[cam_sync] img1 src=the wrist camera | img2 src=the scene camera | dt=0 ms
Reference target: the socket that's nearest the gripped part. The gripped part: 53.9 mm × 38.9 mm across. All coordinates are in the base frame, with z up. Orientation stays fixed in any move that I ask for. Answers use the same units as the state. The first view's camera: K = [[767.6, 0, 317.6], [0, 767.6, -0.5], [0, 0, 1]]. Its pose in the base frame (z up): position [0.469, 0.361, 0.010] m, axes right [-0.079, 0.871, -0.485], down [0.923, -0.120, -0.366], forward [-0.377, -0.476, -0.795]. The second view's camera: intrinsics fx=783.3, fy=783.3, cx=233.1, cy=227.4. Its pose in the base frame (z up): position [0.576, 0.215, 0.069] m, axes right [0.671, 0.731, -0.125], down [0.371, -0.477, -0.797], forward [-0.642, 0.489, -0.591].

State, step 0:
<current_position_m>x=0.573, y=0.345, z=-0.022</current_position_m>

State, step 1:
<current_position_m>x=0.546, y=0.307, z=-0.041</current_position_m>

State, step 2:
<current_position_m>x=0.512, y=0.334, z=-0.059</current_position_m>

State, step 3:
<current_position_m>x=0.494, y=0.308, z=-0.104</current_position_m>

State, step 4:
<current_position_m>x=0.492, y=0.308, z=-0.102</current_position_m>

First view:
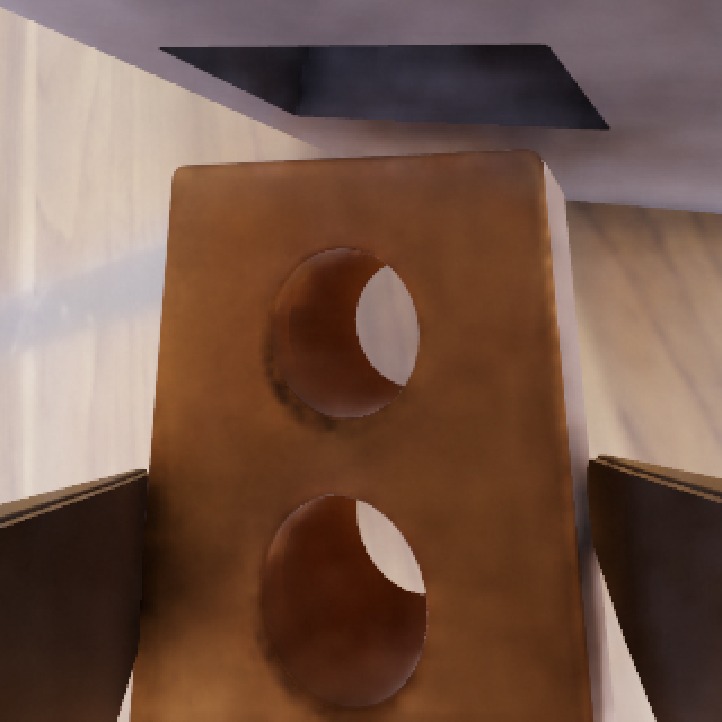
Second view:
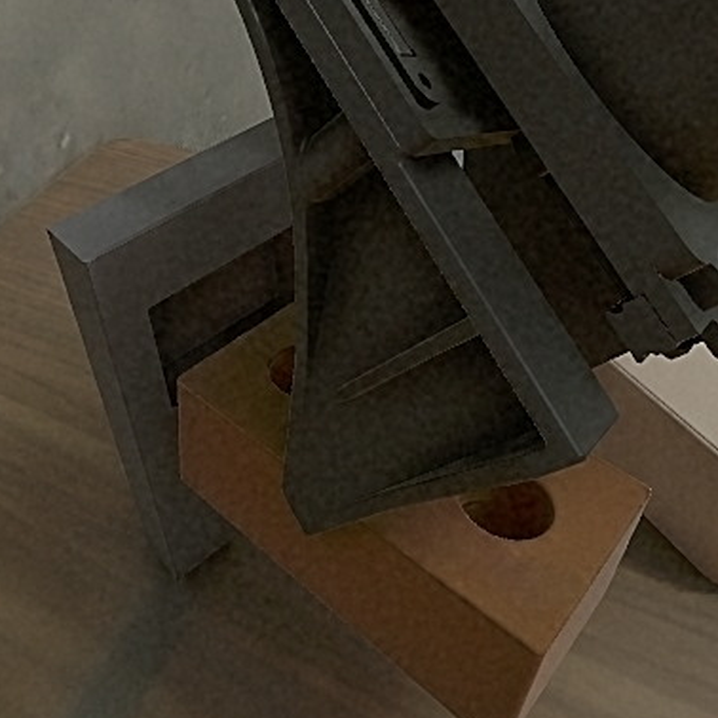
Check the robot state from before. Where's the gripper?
x=0.492, y=0.308, z=-0.102
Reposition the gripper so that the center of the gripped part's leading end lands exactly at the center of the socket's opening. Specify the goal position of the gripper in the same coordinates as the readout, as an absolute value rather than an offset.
x=0.483, y=0.316, z=-0.086
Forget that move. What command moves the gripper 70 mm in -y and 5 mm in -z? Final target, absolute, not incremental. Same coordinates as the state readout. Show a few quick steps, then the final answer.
Now at x=0.492, y=0.308, z=-0.102
Move by x=0.000, y=-0.070, z=-0.005
x: 0.492 + 0.000 = 0.492
y: 0.308 - 0.070 = 0.238
z: -0.102 - 0.005 = -0.107
=> x=0.492, y=0.238, z=-0.107
